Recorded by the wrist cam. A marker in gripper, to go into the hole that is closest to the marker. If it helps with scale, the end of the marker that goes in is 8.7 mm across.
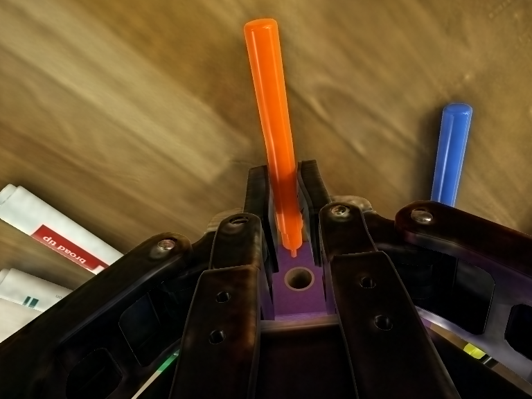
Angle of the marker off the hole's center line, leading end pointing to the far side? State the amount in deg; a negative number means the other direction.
1

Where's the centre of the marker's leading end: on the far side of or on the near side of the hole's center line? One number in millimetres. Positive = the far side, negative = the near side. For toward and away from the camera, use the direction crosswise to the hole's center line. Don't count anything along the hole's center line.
9

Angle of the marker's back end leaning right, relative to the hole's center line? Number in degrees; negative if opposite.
0

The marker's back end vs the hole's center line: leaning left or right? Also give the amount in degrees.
0°

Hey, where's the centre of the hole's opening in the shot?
(299, 278)

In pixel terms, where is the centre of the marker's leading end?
(294, 256)

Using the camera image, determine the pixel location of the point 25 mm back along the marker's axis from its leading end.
(288, 216)

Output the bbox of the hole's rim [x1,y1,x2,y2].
[286, 268, 311, 288]

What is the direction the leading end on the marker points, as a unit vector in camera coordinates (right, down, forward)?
[0.15, 0.76, 0.63]

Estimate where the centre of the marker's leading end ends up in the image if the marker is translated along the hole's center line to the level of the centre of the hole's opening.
(295, 263)

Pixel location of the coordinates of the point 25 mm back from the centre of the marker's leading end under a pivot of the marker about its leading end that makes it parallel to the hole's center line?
(288, 216)
